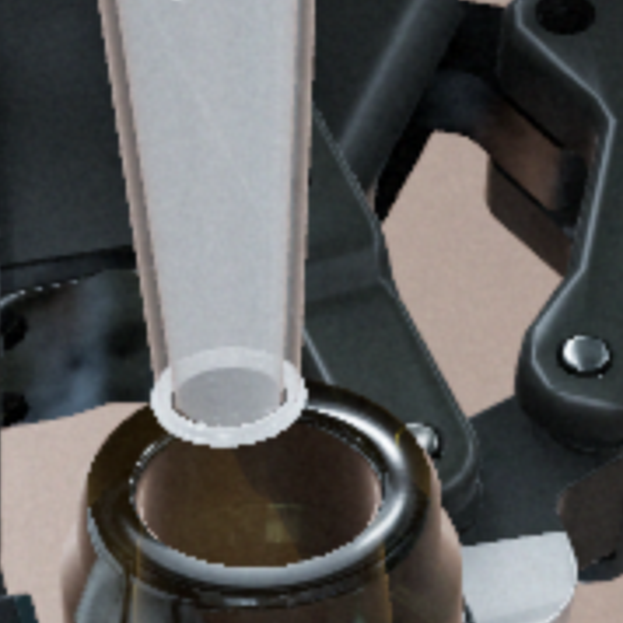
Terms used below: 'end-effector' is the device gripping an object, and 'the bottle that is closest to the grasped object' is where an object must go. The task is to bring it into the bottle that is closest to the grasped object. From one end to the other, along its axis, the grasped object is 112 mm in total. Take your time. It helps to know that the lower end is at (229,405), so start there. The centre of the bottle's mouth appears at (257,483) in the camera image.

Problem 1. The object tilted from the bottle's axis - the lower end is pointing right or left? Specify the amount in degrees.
Right, 1°
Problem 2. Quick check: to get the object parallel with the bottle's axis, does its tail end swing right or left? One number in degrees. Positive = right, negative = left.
1
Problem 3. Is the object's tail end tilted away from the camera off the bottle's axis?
Yes
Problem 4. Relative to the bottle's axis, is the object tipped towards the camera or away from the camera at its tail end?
Away
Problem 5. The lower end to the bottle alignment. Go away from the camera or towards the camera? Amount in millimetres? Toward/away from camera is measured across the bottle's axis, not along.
0 mm
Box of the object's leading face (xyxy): [151, 360, 307, 451]
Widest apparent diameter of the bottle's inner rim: 250 px
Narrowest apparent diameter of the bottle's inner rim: 159 px
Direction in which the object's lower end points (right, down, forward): [0.08, 0.75, 0.66]
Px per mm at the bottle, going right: 12.4
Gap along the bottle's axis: 8 mm
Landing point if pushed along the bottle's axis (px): (230,481)
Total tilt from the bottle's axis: 4°
